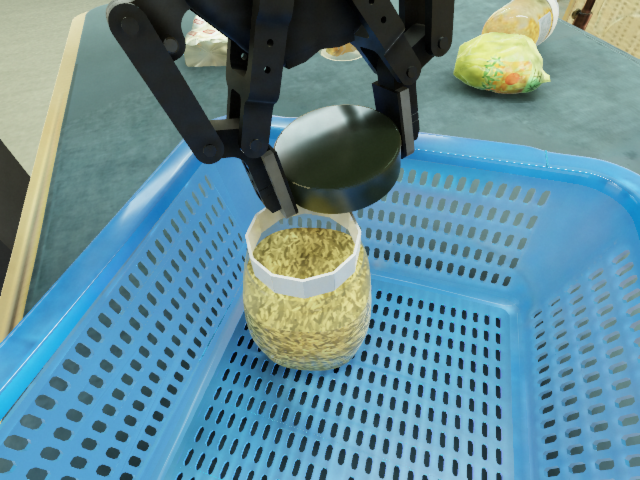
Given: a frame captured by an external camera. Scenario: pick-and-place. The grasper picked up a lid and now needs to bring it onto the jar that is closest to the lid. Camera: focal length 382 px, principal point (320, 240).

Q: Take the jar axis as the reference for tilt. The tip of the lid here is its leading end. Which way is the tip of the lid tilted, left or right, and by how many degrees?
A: Right, 7 degrees
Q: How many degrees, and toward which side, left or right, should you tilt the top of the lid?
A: 7 degrees, right
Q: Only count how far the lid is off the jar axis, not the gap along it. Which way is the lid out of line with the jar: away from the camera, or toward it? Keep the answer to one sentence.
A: It is out of line away from the camera.
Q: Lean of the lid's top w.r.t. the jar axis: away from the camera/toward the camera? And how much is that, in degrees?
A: 3° toward
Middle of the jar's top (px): (303, 233)
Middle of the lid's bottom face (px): (339, 168)
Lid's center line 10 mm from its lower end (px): (336, 154)
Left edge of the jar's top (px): (245, 235)
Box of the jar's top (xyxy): [245, 194, 360, 281]
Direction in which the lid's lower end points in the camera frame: [0.15, 0.59, 0.79]
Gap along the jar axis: 0.011 m
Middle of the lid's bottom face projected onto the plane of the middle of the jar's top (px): (338, 184)
